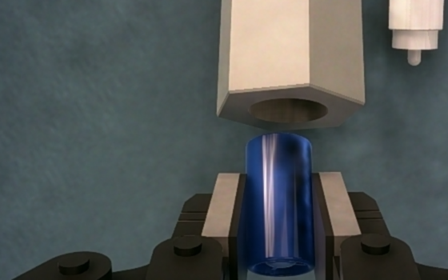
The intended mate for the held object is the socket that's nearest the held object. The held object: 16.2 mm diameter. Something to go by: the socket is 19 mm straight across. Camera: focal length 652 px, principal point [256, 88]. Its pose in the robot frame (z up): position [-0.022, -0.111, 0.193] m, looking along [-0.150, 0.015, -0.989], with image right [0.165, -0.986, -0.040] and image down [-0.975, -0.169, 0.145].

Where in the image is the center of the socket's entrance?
[288, 111]
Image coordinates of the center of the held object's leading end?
[278, 146]
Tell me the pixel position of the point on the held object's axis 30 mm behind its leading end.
[281, 268]
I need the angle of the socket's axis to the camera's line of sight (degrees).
72°
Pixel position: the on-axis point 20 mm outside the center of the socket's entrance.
[287, 195]
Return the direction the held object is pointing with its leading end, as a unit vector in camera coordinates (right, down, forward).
[0.00, -0.87, 0.50]
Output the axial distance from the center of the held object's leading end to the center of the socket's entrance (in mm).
6.1 mm
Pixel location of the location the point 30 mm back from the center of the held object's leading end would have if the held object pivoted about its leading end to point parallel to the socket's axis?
[277, 272]
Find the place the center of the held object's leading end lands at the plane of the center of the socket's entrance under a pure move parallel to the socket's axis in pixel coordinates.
[278, 123]
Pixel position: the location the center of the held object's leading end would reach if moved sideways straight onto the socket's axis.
[288, 136]
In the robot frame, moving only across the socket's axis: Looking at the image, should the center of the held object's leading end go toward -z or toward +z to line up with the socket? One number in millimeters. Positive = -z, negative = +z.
-8.7
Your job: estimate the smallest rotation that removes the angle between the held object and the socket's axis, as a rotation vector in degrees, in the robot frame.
[1, -10, -1]
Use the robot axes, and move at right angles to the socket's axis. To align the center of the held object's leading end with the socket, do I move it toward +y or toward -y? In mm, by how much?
-y, 1.4 mm
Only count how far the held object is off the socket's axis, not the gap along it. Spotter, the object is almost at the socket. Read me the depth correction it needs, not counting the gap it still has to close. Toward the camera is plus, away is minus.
+9.8 mm
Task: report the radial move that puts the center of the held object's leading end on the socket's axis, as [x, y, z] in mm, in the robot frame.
[4.9, -1.4, 8.7]
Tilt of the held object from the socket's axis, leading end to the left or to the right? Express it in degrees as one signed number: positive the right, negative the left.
-2
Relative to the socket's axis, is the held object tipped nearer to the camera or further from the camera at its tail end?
nearer
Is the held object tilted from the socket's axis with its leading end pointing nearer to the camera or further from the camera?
further
